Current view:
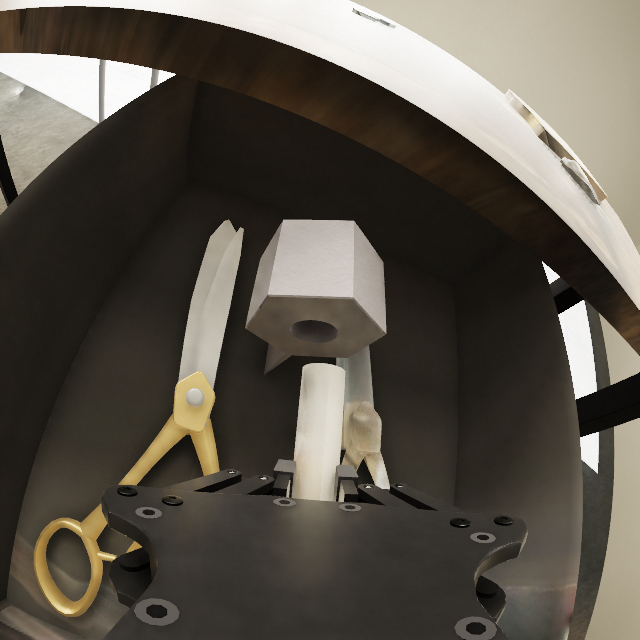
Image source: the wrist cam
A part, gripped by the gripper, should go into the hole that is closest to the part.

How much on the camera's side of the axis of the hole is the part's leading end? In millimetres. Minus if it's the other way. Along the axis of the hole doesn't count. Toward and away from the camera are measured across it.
-4

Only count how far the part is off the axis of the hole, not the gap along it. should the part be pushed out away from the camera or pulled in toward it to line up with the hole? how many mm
pulled in toward the camera, 4 mm

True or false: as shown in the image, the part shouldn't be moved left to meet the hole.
False

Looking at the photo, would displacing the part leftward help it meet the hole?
Yes

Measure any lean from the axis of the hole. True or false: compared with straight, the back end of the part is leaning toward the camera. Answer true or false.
false

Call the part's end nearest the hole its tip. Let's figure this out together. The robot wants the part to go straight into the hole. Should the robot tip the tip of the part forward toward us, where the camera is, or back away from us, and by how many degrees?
Back away from us, 4 degrees.
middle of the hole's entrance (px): (314, 332)
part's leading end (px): (324, 369)
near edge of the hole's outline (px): (314, 320)
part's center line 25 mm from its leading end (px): (319, 428)
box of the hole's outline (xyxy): [289, 320, 338, 342]
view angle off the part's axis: 73 degrees
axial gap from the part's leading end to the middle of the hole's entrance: 16 mm
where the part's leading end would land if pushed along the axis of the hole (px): (326, 337)
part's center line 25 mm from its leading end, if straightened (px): (319, 427)
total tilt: 4 degrees
